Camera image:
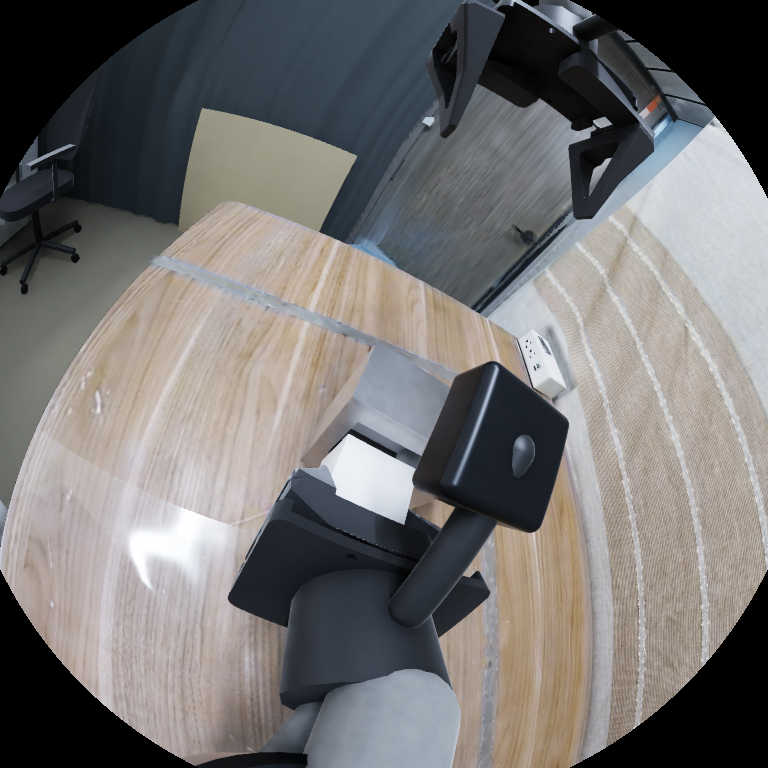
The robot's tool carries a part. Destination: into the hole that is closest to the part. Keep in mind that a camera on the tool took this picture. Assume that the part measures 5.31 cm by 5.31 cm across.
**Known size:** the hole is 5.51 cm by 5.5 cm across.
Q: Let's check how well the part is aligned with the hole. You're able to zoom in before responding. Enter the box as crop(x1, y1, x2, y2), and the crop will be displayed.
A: crop(260, 330, 490, 560)
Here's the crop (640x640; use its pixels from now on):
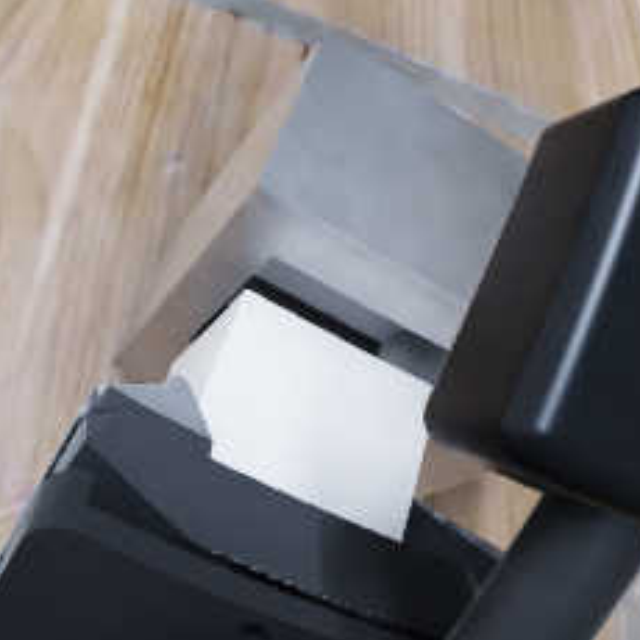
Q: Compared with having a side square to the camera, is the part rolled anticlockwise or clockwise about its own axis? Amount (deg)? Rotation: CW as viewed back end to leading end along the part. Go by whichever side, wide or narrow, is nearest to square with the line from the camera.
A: Clockwise, 18.0°
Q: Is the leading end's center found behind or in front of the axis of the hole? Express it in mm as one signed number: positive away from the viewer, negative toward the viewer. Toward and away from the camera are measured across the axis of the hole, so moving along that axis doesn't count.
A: +8
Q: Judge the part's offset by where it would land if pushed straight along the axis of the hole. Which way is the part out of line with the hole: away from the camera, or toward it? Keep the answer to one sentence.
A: It is out of line away from the camera.
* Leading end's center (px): (297, 375)
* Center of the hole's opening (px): (321, 353)
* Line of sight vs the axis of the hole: 61.2°
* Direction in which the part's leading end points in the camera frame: [0.26, -0.69, 0.68]
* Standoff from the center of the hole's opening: 4 mm
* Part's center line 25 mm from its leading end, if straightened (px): (268, 461)
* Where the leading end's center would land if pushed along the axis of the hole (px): (301, 362)
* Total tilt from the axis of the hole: 0.4°
